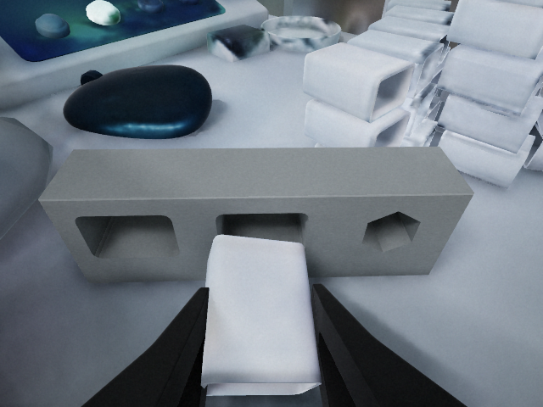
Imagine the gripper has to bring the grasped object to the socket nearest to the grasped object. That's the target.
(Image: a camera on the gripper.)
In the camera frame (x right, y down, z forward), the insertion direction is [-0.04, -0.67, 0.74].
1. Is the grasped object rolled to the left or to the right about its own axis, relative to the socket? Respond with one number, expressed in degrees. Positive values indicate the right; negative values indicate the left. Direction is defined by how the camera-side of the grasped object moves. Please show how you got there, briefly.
Across its leading end, its midline runs from (210, 248) to (296, 256)
Matched to the socket, that would run from (210, 253) to (298, 251)
So it's rolled about 14° to the right
Answer: 14
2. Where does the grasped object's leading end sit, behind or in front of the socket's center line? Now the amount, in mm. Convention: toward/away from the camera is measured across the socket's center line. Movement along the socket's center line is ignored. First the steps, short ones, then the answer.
Leading end at (254, 252), socket at (262, 235)
Gap along the axis ≈ 8.1 mm
Pushed straight in, it lands at (254, 236)
Its miss has a component of 0.8 px away from the viewer
Scale that way ≈ 1.7 px/mm
Offset = 0.8 / 1.7 = 0.5 mm
Answer: Behind, 0.5 mm
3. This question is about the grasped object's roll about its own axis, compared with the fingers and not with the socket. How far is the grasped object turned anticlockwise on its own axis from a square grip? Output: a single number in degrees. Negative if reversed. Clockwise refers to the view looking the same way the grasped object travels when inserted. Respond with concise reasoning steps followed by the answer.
Across its leading end, its midline runs from (210, 248) to (296, 256)
Square in the fingers, that would run from (210, 253) to (298, 251)
So it's rolled about 14° clockwise
Answer: -14
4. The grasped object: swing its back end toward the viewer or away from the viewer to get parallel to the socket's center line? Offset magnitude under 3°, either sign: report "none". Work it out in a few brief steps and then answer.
Leading end at (254, 252)
30 mm back along its center line: (256, 334)
If it were straight, that would be at (255, 327)
The difference has a component of 8.3 px away from the viewer
At about 1.51 px/mm, that's 8.3 / 1.51 = 5.5 mm
Its back end leans asin(5.5 / 30) = 11° that way, so its leading end points toward the viewer
Answer: Toward
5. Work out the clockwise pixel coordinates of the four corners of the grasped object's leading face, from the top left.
(214, 232), (306, 242), (287, 268), (206, 261)
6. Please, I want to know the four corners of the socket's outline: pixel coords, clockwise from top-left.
(214, 214), (309, 212), (304, 253), (220, 255)
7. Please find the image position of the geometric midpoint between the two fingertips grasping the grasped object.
(261, 299)
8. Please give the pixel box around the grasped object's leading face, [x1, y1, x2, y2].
[206, 232, 306, 268]
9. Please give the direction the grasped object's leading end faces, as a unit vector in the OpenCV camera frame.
[-0.04, -0.80, 0.60]
